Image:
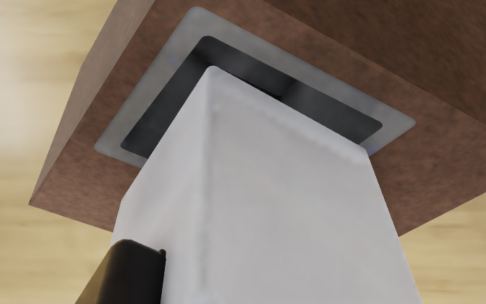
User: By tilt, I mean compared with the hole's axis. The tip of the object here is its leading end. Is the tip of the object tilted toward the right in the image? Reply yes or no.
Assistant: no
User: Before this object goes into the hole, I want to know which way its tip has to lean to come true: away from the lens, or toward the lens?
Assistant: Toward the lens
